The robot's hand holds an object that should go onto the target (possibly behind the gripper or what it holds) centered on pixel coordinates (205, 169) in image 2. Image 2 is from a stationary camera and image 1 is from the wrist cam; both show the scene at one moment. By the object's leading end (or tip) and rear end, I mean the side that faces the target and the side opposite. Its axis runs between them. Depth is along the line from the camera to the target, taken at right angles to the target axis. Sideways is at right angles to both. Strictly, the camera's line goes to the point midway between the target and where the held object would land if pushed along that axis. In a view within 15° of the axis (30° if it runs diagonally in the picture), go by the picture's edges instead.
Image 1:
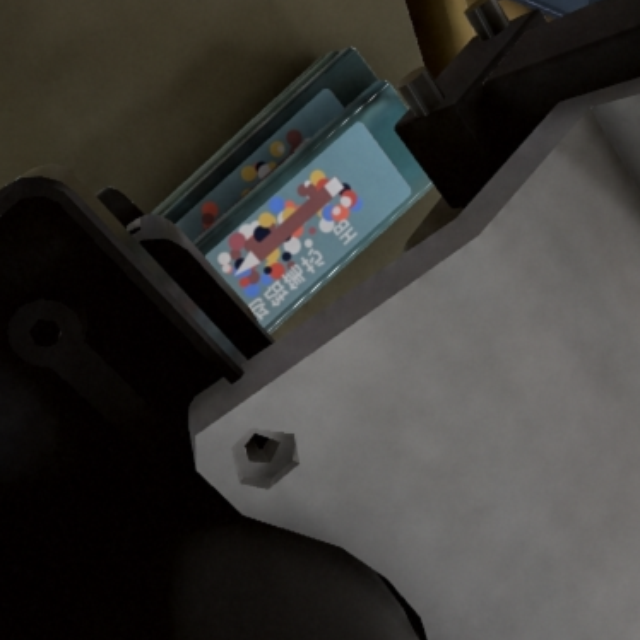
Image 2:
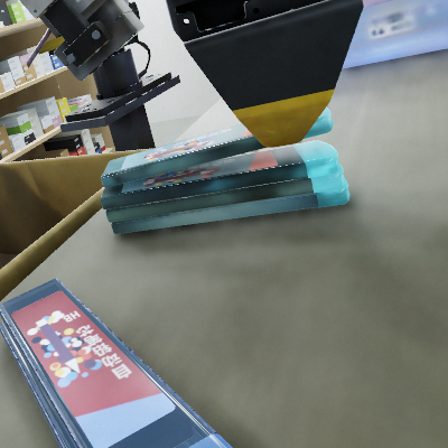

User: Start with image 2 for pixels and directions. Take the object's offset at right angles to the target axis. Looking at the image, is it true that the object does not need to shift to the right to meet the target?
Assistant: Yes
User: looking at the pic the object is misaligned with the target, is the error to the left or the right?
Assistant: to the right
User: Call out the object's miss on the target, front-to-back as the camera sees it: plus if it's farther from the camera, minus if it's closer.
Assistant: +8.1 mm
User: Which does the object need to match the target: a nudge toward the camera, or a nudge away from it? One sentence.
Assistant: It needs a nudge toward the camera.
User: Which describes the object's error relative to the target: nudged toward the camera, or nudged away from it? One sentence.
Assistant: It's nudged away from the camera.
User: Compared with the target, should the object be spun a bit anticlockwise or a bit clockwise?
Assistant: anticlockwise
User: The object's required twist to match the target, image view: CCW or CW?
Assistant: CCW
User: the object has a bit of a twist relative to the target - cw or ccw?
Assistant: cw
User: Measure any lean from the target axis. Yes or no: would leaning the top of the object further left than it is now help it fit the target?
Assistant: no
